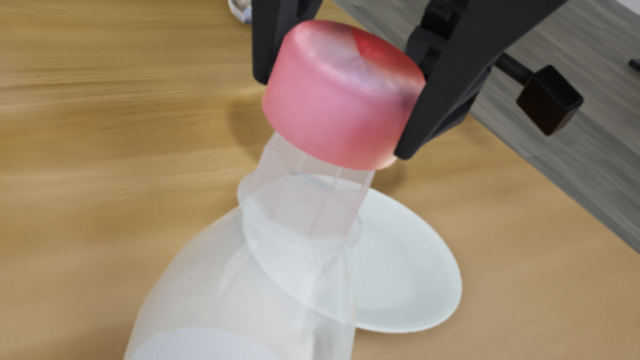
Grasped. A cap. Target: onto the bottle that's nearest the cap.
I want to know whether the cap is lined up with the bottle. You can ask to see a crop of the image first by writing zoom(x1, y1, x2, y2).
zoom(210, 60, 450, 300)
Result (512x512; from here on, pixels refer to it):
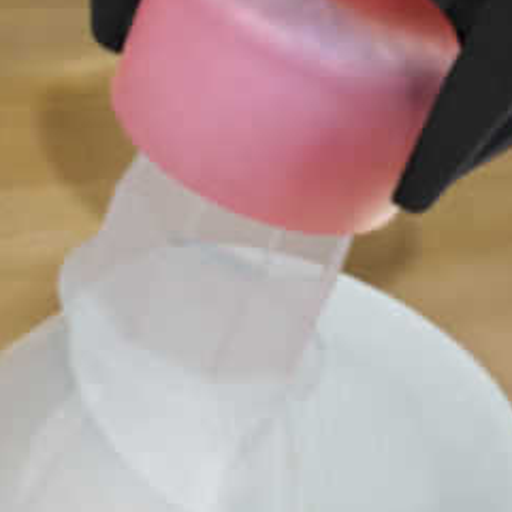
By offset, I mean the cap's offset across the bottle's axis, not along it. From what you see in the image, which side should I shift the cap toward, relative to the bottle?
The right
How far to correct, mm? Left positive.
-1 mm
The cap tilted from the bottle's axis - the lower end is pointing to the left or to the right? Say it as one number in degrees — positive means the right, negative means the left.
-1
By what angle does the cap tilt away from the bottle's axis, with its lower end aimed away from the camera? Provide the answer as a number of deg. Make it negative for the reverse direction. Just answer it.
0
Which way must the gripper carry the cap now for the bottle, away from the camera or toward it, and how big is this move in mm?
Away from the camera, 5 mm.
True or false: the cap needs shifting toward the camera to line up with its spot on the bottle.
False
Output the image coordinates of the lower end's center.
[259, 136]
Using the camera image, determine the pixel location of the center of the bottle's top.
[236, 210]
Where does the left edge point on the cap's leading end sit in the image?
[112, 71]
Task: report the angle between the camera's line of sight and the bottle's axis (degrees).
60°
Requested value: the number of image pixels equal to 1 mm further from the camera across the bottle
4.6
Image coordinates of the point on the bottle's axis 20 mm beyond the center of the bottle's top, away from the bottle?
[303, 53]
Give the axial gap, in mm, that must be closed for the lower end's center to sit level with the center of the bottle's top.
12 mm
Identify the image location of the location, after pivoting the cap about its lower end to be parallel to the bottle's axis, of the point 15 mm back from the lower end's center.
[312, 9]
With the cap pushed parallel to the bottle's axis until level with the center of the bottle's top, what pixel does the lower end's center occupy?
[221, 227]
